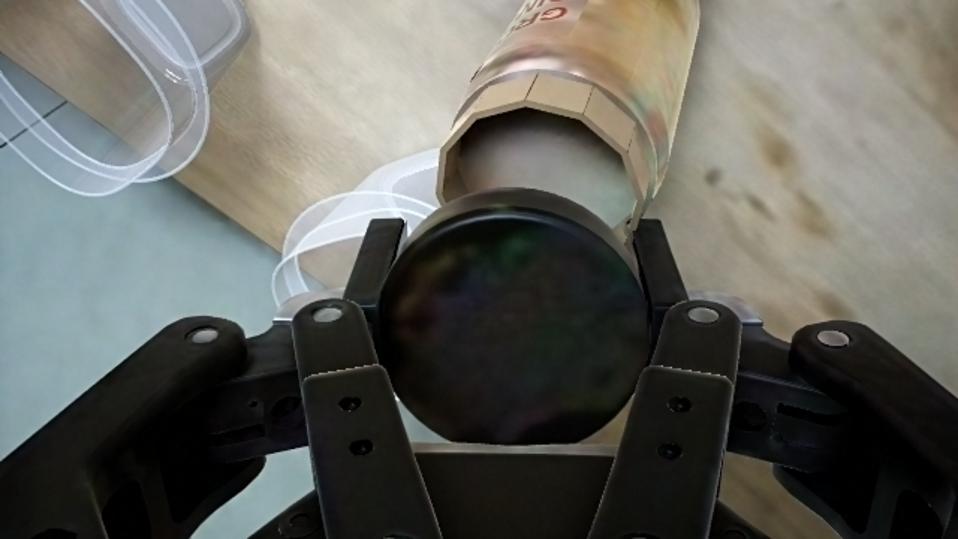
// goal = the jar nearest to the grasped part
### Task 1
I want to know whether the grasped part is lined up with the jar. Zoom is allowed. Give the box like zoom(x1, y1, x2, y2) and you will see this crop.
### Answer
zoom(210, 9, 740, 539)
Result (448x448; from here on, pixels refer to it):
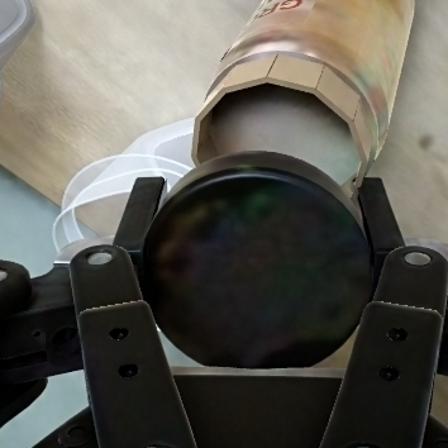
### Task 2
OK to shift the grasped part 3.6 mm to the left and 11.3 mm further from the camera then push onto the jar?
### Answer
No. That move goes the wrong way. Swing the grasped part's back end 6° to the left and 19° further from the camera, pivoting on its leading end. Shift the grasped part 3.6 mm to the left and 11.3 mm nearer to the camera. Then push it straight on.
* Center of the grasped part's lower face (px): [257, 252]
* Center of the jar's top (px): [277, 158]
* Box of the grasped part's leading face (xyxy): [151, 149, 366, 344]
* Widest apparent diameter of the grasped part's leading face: 216 px
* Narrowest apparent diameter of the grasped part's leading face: 193 px
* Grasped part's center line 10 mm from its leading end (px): [256, 272]
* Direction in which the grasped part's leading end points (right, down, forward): [0.07, -0.38, 0.92]
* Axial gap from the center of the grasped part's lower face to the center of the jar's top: 20.5 mm
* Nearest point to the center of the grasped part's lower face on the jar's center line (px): [256, 210]
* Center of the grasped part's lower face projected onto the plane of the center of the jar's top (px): [277, 199]
